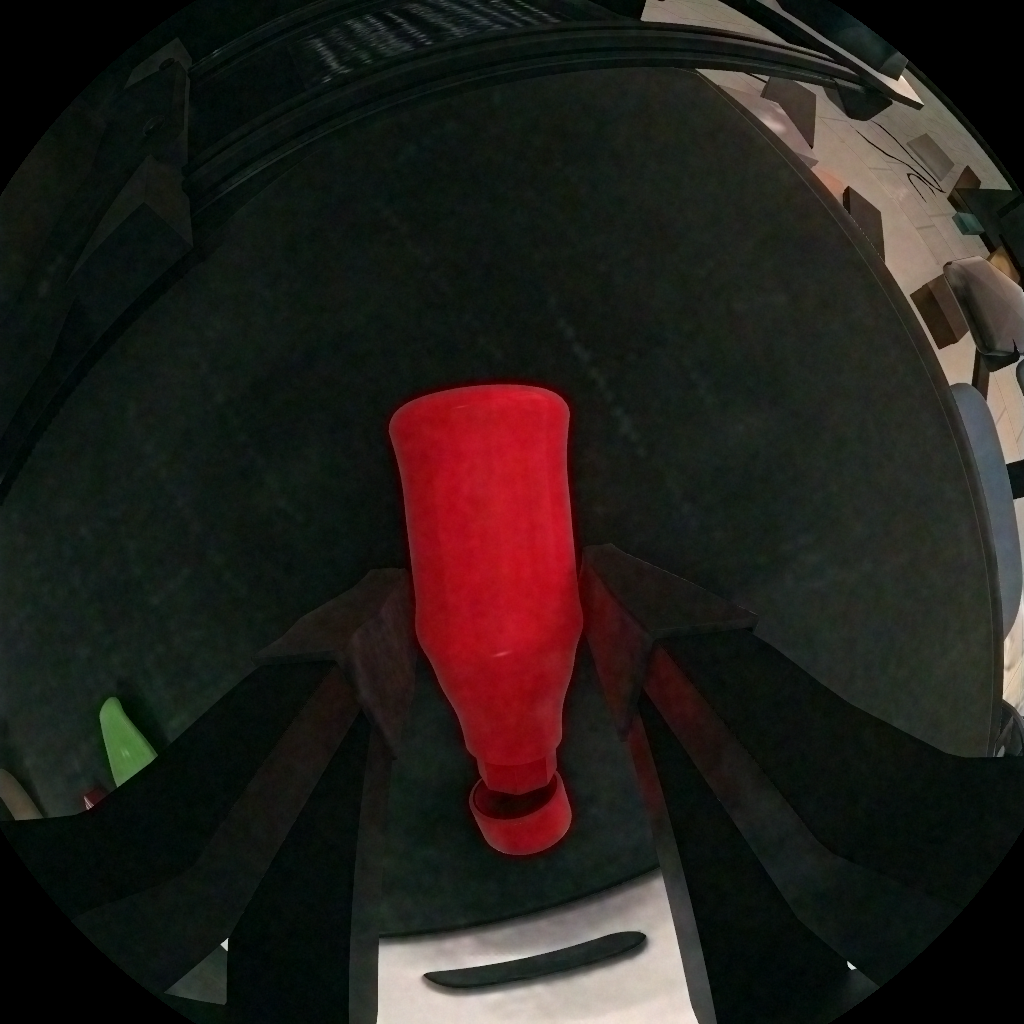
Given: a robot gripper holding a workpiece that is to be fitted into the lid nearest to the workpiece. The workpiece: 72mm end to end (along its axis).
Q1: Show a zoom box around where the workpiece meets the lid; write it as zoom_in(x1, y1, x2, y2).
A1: zoom_in(300, 470, 670, 840)
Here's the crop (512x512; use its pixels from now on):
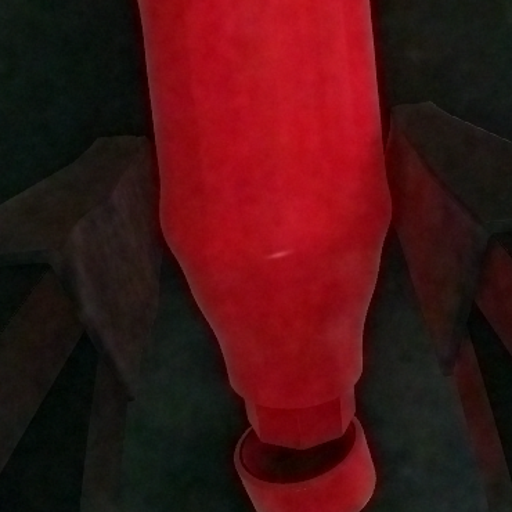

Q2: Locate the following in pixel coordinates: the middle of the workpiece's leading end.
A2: (301, 416)

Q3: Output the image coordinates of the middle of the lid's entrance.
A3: (296, 442)

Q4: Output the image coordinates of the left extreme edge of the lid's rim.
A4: (242, 458)

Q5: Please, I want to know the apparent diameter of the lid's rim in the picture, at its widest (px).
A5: 113 px

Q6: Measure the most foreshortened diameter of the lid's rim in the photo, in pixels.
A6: 70 px

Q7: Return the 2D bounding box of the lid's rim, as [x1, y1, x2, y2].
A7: [242, 407, 352, 481]

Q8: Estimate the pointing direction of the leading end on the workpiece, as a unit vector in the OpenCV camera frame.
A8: [0.10, 0.99, 0.06]

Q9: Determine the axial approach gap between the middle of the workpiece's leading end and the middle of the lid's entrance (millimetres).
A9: 5.2 mm

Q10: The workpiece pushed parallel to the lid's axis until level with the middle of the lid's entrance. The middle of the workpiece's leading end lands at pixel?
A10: (310, 440)

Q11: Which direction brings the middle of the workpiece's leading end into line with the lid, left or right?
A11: Left

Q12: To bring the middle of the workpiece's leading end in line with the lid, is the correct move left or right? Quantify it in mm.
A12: Left, 2.0 mm

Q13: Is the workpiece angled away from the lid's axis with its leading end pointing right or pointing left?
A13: Left

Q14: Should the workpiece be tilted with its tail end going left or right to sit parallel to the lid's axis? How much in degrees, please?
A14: Left, 9°

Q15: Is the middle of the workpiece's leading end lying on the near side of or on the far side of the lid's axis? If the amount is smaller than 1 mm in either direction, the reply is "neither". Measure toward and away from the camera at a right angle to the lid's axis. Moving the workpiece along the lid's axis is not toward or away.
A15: neither

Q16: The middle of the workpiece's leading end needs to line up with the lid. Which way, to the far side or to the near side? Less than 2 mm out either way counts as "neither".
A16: neither
